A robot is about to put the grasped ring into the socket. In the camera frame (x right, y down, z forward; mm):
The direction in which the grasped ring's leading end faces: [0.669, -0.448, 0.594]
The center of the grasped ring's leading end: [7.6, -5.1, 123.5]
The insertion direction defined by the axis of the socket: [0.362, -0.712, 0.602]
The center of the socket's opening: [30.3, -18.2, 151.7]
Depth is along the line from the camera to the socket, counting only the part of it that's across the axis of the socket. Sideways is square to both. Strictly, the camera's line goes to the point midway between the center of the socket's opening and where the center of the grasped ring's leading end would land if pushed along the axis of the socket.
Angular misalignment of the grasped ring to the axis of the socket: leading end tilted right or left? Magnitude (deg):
Right, 23°
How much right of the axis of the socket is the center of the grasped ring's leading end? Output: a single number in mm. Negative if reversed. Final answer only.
-13
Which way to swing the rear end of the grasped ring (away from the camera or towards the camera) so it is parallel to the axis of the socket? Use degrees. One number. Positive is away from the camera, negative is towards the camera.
+6
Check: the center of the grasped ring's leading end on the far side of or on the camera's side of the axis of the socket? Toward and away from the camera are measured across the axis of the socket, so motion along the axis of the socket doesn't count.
Camera's side
